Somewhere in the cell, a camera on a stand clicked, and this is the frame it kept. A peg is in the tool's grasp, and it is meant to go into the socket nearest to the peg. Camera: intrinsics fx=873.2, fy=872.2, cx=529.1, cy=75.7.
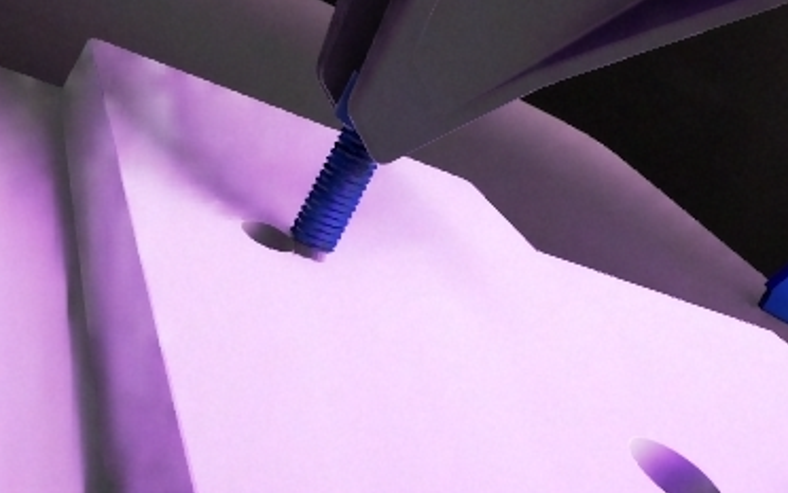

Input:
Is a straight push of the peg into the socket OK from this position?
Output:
No. Tilt the peg's top 2 deg nearer to the camera, pivoting on its bottom. Move the peg 6 mm to the left and 1 mm nearer to the camera. Then push it straight in.
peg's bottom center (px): (311, 240)
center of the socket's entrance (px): (268, 235)
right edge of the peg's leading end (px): (334, 251)
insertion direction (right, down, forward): [-0.49, 0.87, 0.07]
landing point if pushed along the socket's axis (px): (305, 251)
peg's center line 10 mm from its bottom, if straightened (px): (341, 187)
